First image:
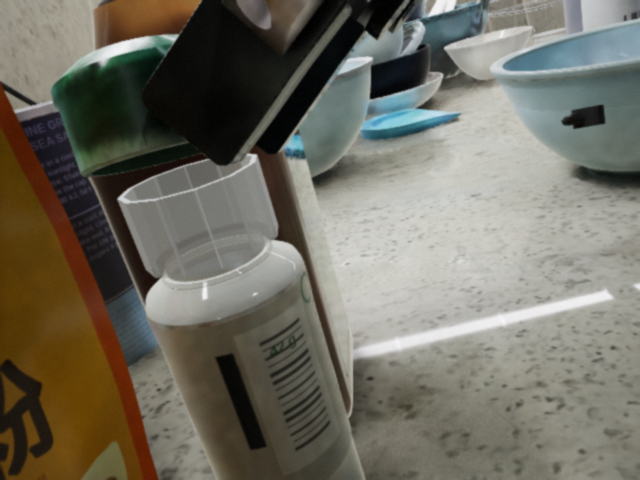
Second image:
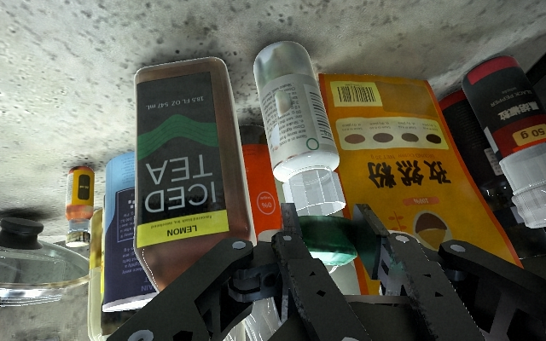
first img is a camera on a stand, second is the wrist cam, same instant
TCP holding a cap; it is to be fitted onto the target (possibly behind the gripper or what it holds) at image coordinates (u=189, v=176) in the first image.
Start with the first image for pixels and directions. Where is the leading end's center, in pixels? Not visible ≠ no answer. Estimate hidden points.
(170, 156)
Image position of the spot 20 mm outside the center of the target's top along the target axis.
(159, 91)
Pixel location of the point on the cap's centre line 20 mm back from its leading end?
(142, 70)
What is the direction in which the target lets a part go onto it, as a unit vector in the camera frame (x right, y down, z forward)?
[0.25, 0.90, 0.35]
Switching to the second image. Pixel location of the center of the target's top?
(316, 211)
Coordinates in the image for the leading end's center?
(319, 221)
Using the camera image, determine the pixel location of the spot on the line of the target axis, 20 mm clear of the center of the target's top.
(325, 246)
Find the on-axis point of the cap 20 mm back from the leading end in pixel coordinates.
(319, 257)
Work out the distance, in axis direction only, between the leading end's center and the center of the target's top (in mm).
6 mm
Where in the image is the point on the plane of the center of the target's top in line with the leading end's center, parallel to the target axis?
(317, 212)
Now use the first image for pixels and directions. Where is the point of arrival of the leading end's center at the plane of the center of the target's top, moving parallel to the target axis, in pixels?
(178, 179)
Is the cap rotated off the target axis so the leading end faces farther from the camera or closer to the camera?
closer
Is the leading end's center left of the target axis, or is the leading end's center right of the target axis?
left
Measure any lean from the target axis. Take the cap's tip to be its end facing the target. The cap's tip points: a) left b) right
a
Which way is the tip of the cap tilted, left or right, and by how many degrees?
Left, 1.9 degrees
